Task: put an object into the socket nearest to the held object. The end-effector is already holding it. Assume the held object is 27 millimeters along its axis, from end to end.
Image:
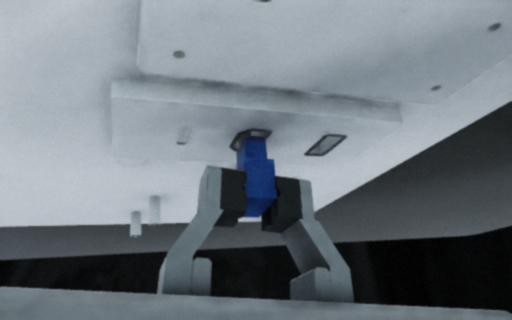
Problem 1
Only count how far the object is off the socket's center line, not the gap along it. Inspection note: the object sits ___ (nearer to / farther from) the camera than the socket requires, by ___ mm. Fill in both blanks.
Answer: Nearer to, 1.9 mm

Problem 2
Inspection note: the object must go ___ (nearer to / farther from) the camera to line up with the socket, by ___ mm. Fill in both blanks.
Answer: Farther from, 1.9 mm

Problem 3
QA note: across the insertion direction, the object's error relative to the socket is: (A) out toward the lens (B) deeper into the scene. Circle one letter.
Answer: A

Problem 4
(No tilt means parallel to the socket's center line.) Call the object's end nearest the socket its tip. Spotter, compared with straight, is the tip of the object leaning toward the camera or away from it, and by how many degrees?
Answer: Away from the camera, 6°

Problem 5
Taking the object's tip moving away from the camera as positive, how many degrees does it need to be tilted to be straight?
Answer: -6°
